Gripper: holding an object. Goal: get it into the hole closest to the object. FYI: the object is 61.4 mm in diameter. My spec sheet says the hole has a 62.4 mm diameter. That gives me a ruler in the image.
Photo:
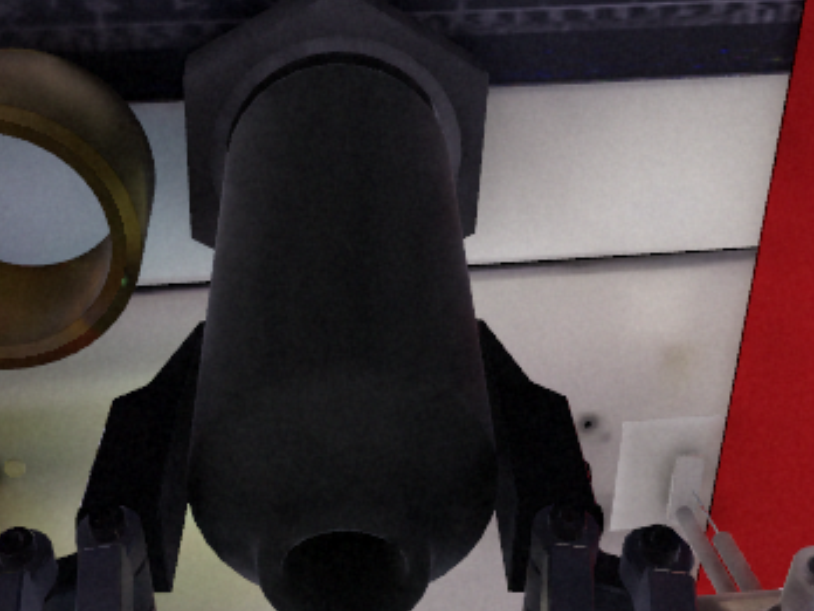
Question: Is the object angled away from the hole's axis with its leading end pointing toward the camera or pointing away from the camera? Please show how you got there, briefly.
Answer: Leading end at x=338, y=166
50 mm back along its center line: x=339, y=259
If it were straight, that would be at x=356, y=247
The difference has a component of 9.0 px away from the camera
At about 3.75 px/mm, that's 9.0 / 3.75 = 2.4 mm
Its tail end leans asin(2.4 / 50) = 3° that way, so its leading end points toward the camera
Final answer: toward

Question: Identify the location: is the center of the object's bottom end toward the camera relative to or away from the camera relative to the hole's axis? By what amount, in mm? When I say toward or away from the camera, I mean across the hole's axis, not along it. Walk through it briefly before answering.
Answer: Leading end at x=338, y=166, hole at x=336, y=159
Gap along the axis ≈ 3.5 mm
Pushed straight in, it lands at x=337, y=161
Its miss has a component of 1.6 px away from the camera
Scale that way ≈ 3.28 px/mm
Offset = 1.6 / 3.28 = 0.5 mm
Final answer: away, 0.5 mm

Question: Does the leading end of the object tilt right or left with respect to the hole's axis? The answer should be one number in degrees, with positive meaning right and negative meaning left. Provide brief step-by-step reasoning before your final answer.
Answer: Leading end at x=338, y=166
50 mm back along its center line: x=339, y=259
If it were straight, that would be at x=356, y=247
The difference has a component of 19.0 px left
At about 4.24 px/mm, that's 19.0 / 4.24 = 4.5 mm
Its tail end leans asin(4.5 / 50) = 5° that way, so its leading end points right
Final answer: 5
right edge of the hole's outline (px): x=445, y=135
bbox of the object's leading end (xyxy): [228, 61, 447, 259]
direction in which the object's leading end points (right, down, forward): [-0.01, -0.50, 0.87]
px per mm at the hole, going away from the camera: 3.3
